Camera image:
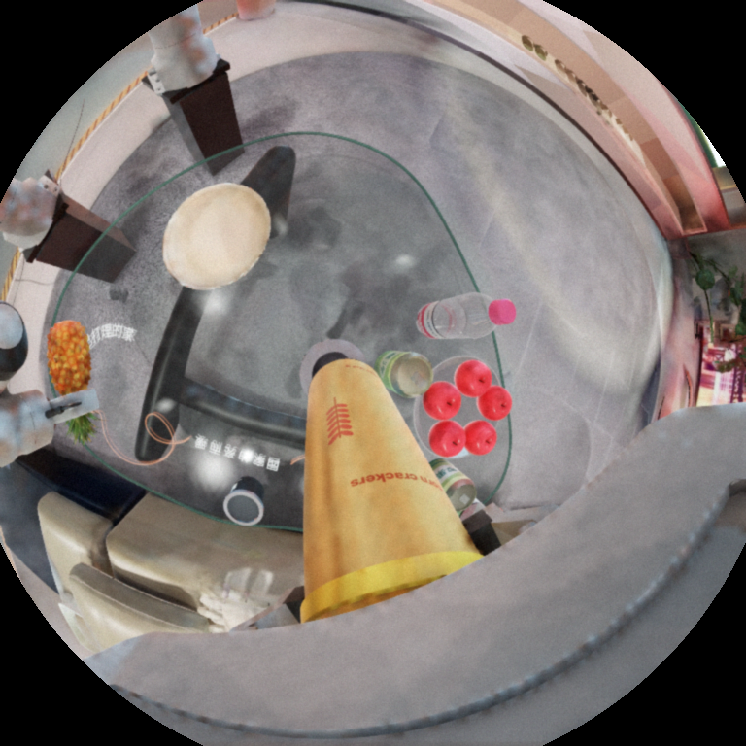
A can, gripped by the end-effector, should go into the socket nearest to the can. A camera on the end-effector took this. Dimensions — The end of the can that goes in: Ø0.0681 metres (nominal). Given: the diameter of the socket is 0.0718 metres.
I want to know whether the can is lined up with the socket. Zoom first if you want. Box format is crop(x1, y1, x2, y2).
crop(180, 280, 600, 700)
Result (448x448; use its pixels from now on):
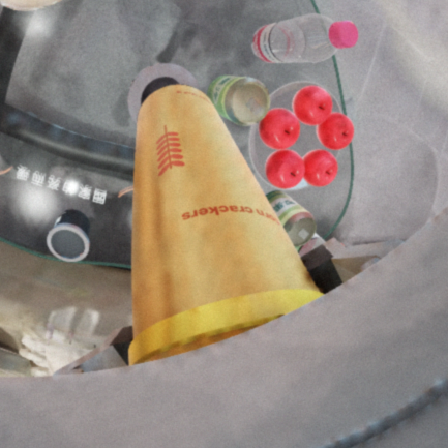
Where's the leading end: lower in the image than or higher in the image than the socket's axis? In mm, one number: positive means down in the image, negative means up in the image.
-3.9
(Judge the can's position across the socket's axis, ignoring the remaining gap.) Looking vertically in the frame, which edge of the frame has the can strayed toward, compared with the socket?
The top edge
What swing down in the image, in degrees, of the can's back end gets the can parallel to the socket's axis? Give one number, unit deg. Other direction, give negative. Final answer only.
-13
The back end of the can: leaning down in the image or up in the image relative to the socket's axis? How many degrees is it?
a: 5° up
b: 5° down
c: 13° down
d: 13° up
c
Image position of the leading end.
(177, 121)
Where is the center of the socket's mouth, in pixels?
(165, 101)
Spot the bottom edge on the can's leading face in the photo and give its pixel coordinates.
(176, 156)
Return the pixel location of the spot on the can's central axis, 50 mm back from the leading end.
(183, 150)
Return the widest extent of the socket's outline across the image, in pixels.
49 px
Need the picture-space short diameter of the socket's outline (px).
48 px
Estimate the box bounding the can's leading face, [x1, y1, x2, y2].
[137, 83, 216, 156]
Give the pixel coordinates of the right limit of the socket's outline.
(189, 100)
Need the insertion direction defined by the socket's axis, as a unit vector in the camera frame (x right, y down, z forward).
[-0.24, -0.11, 0.96]
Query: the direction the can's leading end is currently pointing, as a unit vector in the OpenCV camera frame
[-0.18, -0.34, 0.92]
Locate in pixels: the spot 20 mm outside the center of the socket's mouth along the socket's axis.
(167, 103)
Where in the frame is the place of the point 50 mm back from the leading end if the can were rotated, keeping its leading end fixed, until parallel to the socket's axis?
(188, 134)
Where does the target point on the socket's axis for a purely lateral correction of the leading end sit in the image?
(190, 125)
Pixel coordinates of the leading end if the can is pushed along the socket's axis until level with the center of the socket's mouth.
(157, 98)
